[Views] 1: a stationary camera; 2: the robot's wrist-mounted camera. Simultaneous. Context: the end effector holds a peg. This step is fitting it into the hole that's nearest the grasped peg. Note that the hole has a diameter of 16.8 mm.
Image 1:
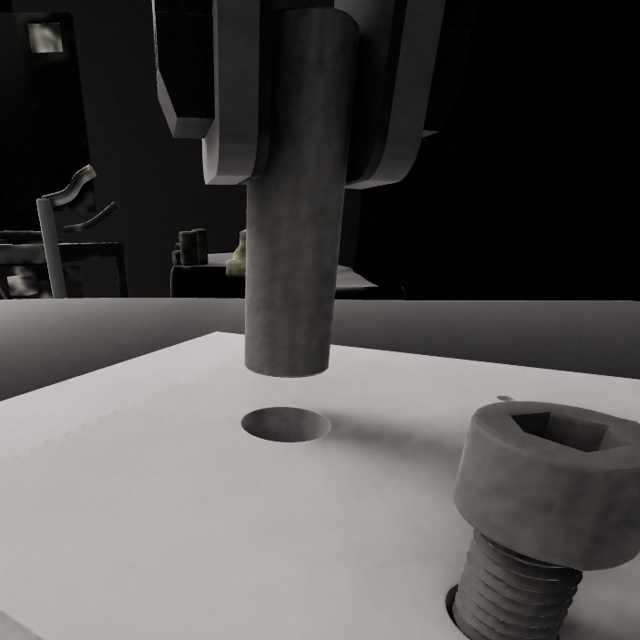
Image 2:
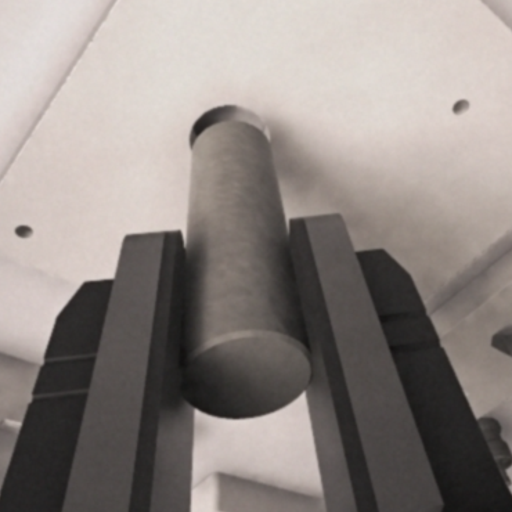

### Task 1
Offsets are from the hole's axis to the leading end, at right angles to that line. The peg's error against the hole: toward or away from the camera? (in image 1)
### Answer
Away
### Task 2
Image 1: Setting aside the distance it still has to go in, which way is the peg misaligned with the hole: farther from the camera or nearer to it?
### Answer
Farther
